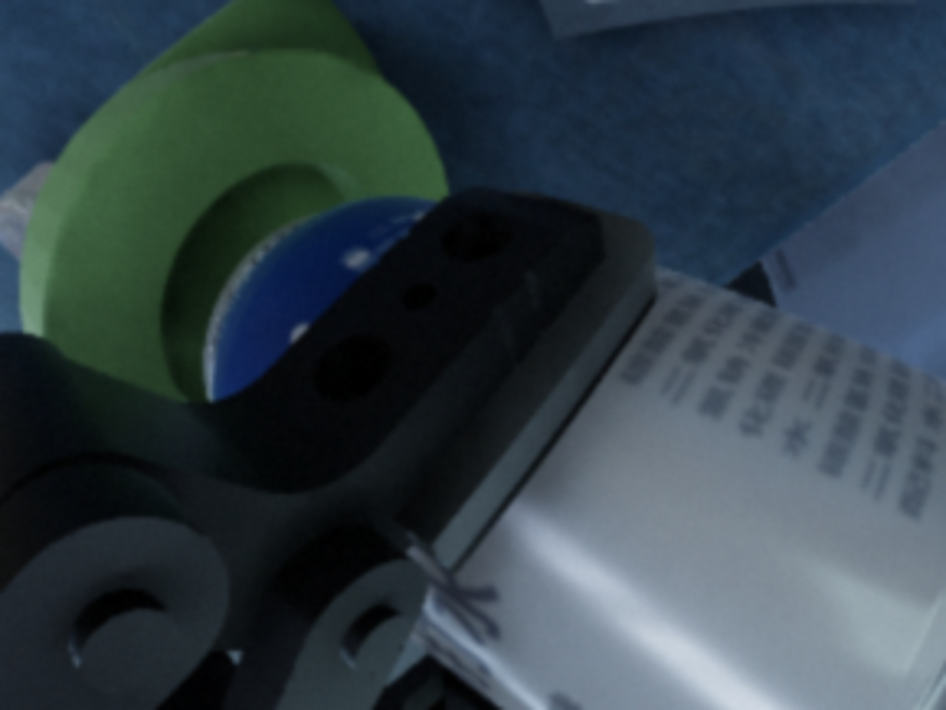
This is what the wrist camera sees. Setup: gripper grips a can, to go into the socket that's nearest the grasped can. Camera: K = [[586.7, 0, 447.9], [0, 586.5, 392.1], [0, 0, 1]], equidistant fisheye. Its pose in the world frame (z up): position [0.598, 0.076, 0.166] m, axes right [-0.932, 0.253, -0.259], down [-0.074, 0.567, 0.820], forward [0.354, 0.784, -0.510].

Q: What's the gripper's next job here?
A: Shift the can 4.0 mm toward the top of the picture and 9.0 mm away from the viewer. Then slide it straight in.
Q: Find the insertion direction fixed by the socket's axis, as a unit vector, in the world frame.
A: [0.91, 0.00, -0.40]
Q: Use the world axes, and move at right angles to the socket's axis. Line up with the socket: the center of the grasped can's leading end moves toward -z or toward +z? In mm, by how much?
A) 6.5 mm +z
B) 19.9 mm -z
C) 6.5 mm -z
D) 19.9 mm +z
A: C
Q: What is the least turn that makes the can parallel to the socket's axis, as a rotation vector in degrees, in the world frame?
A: [-1, 0, -2]
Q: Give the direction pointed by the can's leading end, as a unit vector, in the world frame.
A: [0.91, 0.03, -0.41]
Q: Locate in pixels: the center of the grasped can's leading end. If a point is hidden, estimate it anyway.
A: [319, 340]
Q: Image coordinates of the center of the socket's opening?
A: [289, 303]
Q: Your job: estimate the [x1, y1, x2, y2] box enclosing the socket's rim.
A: [160, 161, 391, 430]
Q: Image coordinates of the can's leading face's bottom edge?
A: [261, 454]
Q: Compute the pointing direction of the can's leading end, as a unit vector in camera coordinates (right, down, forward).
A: [-0.74, -0.38, 0.56]
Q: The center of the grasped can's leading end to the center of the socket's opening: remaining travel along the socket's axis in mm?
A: 24.6 mm
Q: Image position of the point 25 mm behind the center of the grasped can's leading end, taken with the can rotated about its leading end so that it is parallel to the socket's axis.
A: [405, 388]
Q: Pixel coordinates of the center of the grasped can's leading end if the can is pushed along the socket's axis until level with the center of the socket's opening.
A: [256, 304]
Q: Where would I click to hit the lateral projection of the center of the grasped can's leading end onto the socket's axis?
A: [355, 337]
